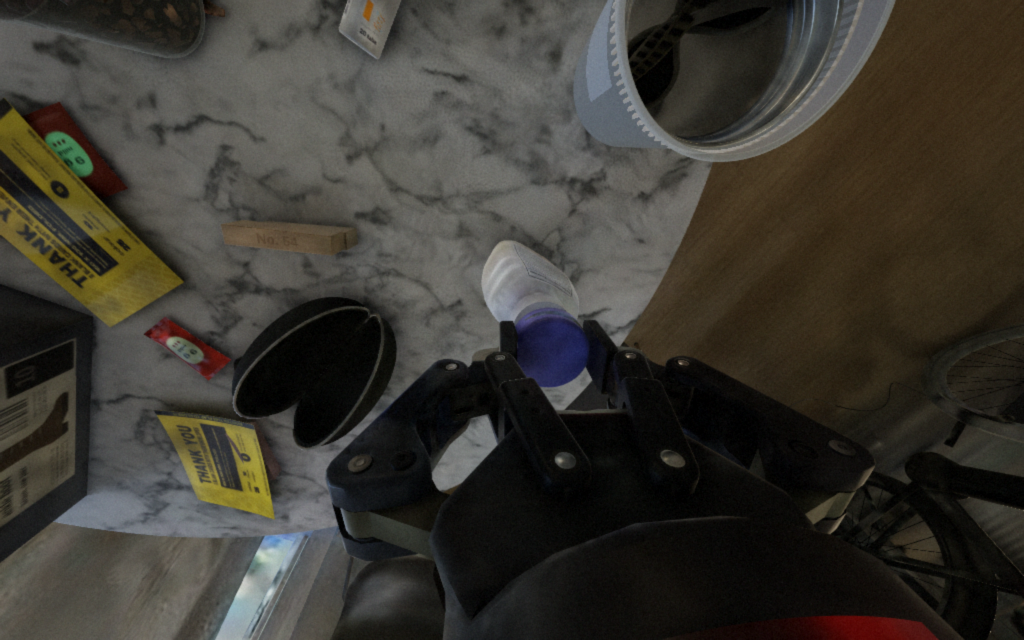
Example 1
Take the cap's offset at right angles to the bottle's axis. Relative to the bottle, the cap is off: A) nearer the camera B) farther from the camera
A
